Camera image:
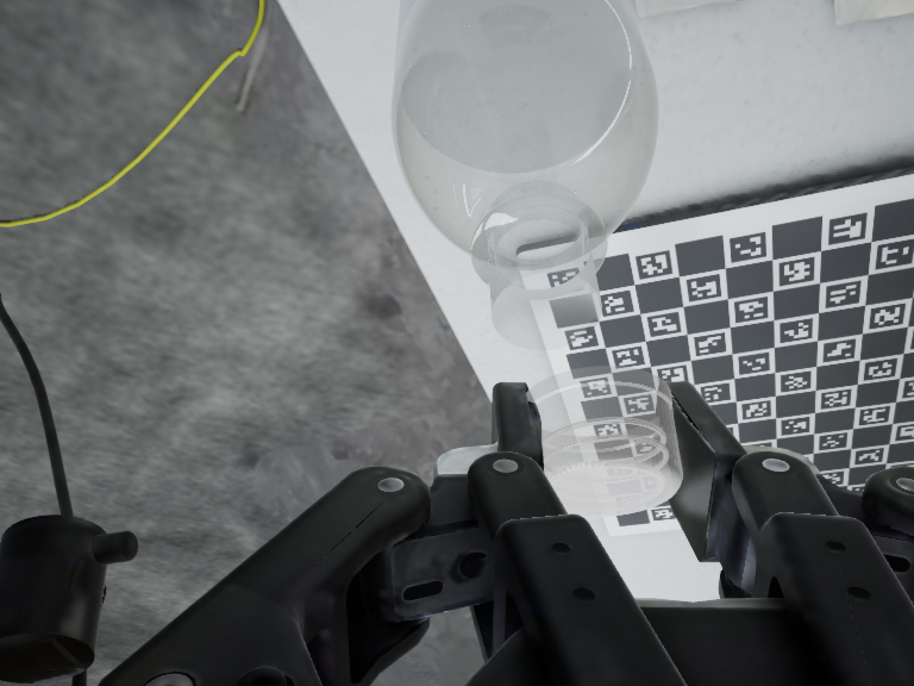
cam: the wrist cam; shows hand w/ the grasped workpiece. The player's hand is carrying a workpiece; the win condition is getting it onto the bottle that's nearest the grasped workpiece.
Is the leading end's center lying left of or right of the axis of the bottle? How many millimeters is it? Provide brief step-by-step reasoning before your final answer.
Leading end at (595, 403), bottle at (539, 255)
Gap along the axis ≈ 34.2 mm
Pushed straight on, it lands at (576, 290)
Its miss has a component of 32.1 px right
Scale that way ≈ 4.34 px/mm
Offset = 32.1 / 4.34 = 7.4 mm
Answer: right, 7.4 mm

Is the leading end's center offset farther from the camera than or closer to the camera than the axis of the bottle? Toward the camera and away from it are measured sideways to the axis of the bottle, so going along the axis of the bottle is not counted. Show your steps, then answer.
Leading end at (595, 403), bottle at (539, 255)
Gap along the axis ≈ 34.2 mm
Pushed straight on, it lands at (576, 290)
Its miss has a component of 40.6 px farther from the camera
Scale that way ≈ 3.16 px/mm
Offset = 40.6 / 3.16 = 12.8 mm
Answer: farther

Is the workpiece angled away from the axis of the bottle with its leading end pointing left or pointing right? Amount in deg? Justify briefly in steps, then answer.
Leading end at (595, 403)
10 mm back along its center line: (600, 447)
If it were straight, that would be at (601, 442)
The difference has a component of 2.1 px left
At about 5.05 px/mm, that's 2.1 / 5.05 = 0.4 mm
Its rear end leans asin(0.4 / 10) = 2° that way, so its leading end points right
Answer: right, 2°

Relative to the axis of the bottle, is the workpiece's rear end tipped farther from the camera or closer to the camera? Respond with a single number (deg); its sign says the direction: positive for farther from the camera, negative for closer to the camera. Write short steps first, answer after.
Leading end at (595, 403)
10 mm back along its center line: (600, 447)
If it were straight, that would be at (601, 442)
The difference has a component of 5.1 px farther from the camera
At about 2.87 px/mm, that's 5.1 / 2.87 = 1.8 mm
Its rear end leans asin(1.8 / 10) = 10° that way, so its leading end points closer to the camera
Answer: 10

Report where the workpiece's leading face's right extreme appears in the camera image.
(671, 396)

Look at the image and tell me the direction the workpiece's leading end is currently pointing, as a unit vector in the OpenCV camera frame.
[0.00, -0.85, 0.53]
